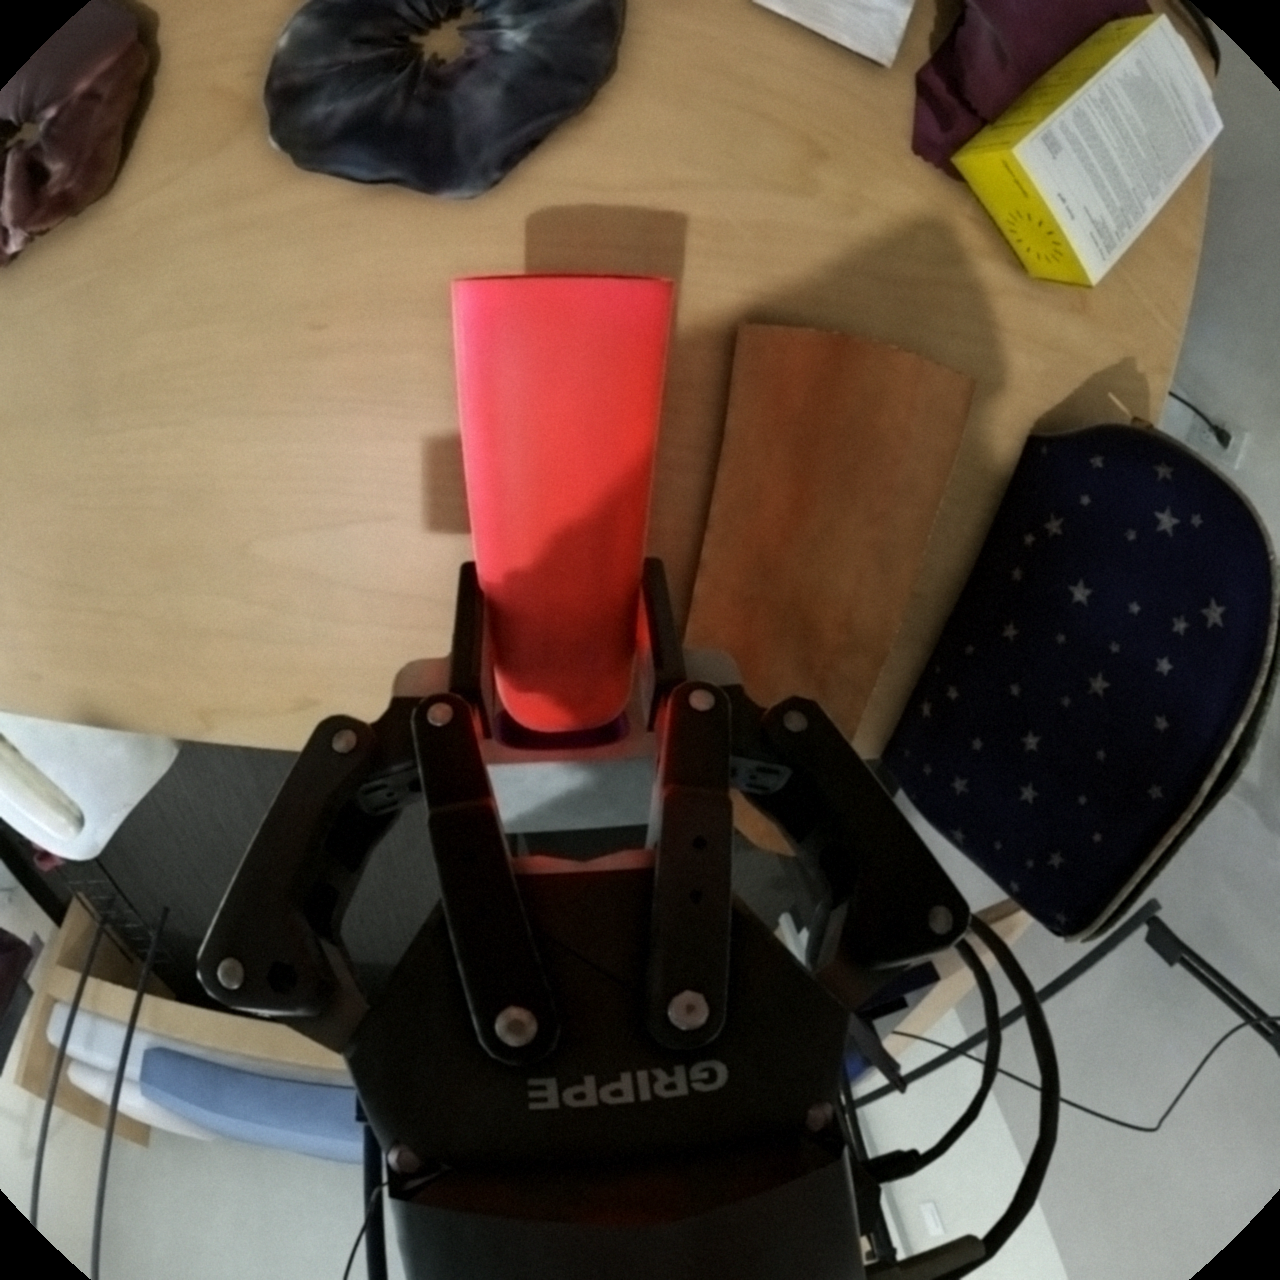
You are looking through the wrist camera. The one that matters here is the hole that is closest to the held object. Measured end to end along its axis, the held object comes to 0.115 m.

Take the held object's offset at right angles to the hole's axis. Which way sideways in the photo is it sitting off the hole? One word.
right
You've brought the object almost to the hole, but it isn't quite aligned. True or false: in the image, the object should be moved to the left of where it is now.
True
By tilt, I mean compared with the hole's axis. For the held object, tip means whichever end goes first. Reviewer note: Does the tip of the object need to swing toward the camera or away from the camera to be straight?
The tip needs to swing 4° toward the camera.
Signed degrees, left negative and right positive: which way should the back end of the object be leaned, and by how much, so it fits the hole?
+2°
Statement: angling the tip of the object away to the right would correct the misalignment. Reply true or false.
false
